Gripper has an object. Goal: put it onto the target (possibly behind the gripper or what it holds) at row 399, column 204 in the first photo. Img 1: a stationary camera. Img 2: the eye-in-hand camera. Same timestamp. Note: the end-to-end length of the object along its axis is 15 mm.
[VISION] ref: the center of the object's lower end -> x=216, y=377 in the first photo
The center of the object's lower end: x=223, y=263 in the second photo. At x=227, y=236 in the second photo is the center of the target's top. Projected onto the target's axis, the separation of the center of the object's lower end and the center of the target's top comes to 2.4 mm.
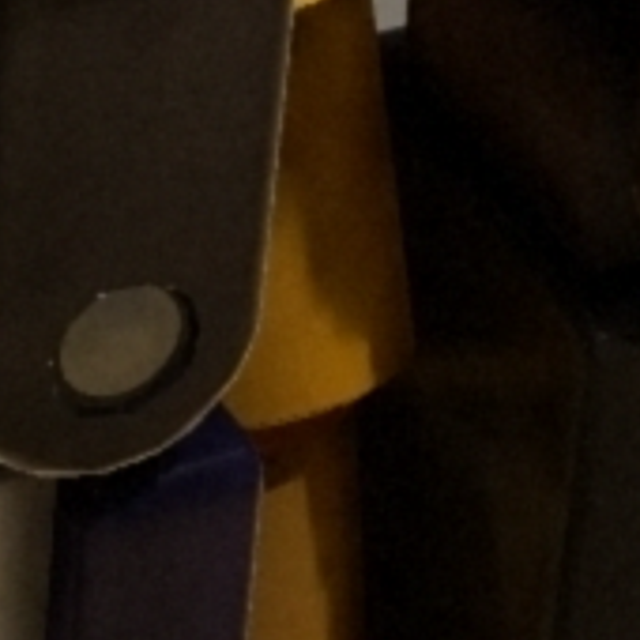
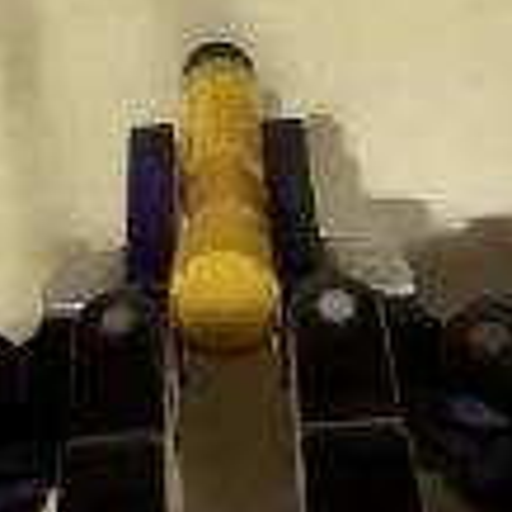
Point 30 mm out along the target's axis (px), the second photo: x=234, y=359
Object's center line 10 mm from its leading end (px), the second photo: x=224, y=291
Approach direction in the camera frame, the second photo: [0.01, -0.31, 0.95]
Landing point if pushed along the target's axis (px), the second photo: x=223, y=255
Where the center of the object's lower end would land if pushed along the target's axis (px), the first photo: x=220, y=433

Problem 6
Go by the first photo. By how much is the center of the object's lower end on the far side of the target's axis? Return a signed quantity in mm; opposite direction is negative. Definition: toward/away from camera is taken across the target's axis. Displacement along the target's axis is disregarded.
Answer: -3.1

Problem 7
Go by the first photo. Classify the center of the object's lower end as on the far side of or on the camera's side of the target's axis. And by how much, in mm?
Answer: 3.1 mm to the camera's side

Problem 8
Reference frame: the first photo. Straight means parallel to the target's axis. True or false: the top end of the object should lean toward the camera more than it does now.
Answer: True

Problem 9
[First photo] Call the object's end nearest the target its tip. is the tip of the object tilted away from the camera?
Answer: no

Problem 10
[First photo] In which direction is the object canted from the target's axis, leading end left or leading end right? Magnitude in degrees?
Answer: 4 deg right

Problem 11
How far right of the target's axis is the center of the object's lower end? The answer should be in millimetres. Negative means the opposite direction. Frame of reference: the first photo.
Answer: 0.5
